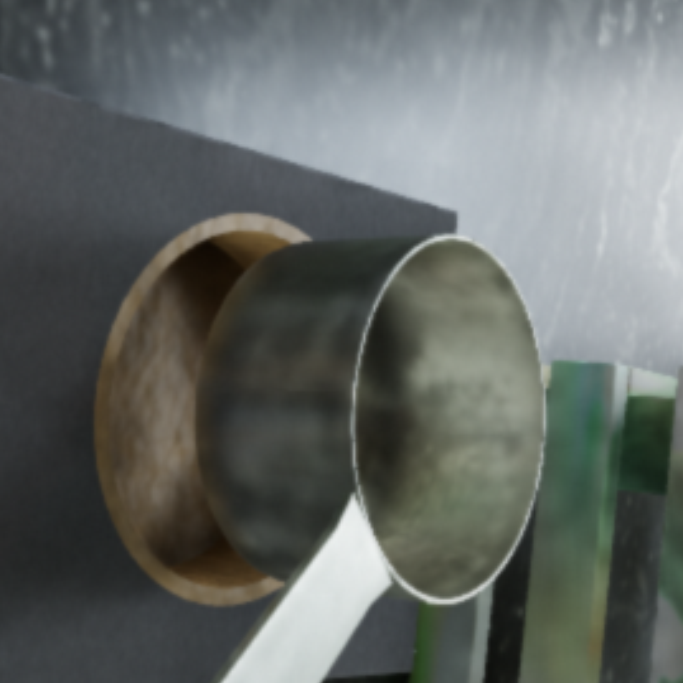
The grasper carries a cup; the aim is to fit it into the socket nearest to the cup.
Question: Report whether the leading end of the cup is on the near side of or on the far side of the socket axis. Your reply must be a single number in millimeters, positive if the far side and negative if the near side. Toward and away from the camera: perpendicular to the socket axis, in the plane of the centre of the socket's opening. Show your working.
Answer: Leading end at (294, 410), socket at (246, 407)
Gap along the axis ≈ 7.6 mm
Pushed straight in, it lands at (251, 405)
Its miss has a component of 4.8 px to the far side
Scale that way ≈ 5.43 px/mm
Offset = 4.8 / 5.43 = 0.9 mm
Final answer: 0.9
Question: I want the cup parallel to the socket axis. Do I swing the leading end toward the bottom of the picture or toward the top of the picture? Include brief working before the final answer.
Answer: Leading end at (294, 410)
20 mm back along its center line: (429, 416)
If it were straight, that would be at (421, 424)
The difference has a component of 9.1 px toward the top of the picture
At about 8.64 px/mm, that's 9.1 / 8.64 = 1.1 mm
Its rear end leans asin(1.1 / 20) = 3° that way, so its leading end points toward the bottom of the picture
Final answer: up
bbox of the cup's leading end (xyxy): [185, 249, 386, 576]
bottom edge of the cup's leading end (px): (283, 576)
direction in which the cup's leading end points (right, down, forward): [-0.79, 0.04, 0.61]
